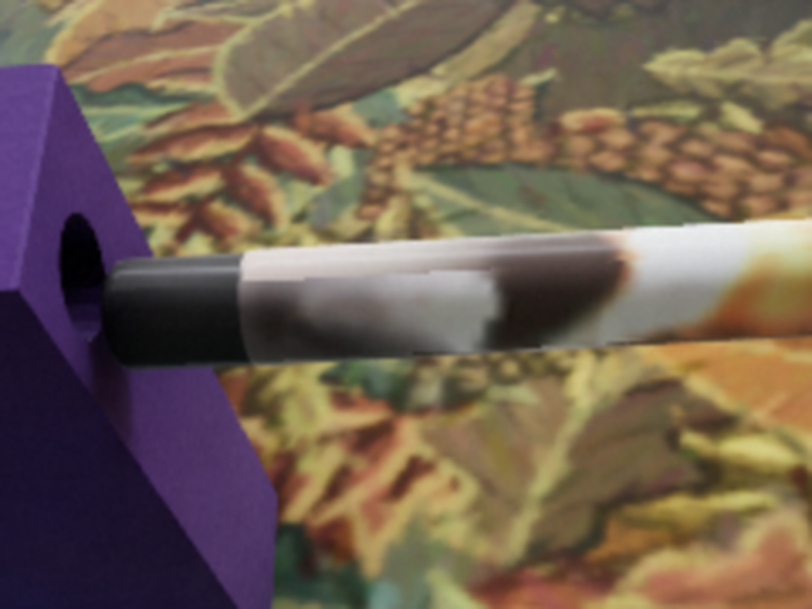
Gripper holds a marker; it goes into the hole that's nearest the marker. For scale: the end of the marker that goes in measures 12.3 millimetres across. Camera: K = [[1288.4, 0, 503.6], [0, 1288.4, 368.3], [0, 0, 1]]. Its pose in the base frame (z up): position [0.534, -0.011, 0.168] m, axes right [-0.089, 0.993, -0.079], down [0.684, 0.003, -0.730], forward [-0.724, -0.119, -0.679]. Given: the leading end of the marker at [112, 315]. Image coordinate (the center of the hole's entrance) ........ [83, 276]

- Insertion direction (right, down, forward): [-1.00, 0.07, 0.04]

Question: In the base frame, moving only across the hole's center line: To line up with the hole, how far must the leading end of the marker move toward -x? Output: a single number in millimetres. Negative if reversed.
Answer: -0.4

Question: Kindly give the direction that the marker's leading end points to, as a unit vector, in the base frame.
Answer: [0.10, -0.99, 0.02]

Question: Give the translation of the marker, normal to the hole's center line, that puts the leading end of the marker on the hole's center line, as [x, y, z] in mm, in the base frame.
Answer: [0.4, 0.1, 5.9]

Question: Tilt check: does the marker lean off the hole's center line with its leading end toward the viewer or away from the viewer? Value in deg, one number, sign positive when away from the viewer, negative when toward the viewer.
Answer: 0

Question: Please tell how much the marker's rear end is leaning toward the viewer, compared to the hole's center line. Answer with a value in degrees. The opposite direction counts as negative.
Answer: 0
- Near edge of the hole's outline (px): [59, 277]

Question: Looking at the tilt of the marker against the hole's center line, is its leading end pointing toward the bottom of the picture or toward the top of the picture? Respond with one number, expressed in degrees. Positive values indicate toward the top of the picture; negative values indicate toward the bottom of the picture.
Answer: 1

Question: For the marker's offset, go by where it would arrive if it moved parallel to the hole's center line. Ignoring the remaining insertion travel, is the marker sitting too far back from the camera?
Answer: Yes.
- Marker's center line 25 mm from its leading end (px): [345, 303]
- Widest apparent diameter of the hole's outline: 127 px
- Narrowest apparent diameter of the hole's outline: 45 px
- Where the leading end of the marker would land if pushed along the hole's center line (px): [101, 316]
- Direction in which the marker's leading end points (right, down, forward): [-1.00, 0.05, 0.03]
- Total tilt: 1 degree
